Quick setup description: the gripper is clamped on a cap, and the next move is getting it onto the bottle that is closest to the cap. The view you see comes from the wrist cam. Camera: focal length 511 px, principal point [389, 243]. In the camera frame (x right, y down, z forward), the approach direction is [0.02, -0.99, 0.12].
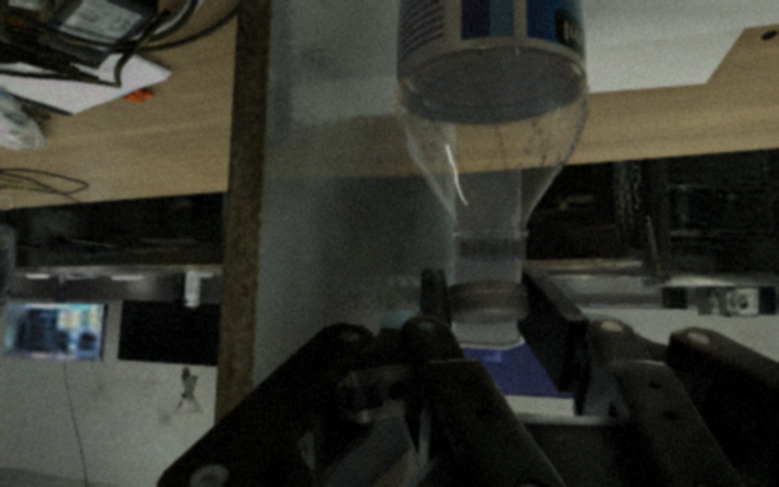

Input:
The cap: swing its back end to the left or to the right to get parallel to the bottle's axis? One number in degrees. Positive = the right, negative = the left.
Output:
-3
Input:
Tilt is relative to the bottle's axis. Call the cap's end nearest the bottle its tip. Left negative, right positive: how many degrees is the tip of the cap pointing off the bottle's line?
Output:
-3°
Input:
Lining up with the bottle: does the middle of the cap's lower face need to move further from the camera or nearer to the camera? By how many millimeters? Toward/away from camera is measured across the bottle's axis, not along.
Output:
Hard to tell from this view: probably between 9.0 mm nearer and 13.0 mm further. I'd look again from closer, or from another side.
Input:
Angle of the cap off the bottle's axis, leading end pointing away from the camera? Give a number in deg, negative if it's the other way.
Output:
9
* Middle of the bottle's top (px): [489, 258]
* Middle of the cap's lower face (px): [484, 289]
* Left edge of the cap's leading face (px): [443, 291]
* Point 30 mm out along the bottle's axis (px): [490, 348]
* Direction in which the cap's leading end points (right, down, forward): [-0.01, -0.96, 0.29]
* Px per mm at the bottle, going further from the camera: 0.3
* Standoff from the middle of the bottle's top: 10.8 mm
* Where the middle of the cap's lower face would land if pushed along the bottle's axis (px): [484, 255]
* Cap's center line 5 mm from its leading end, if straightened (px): [484, 305]
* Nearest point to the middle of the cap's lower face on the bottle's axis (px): [489, 290]
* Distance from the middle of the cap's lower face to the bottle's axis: 10.6 mm
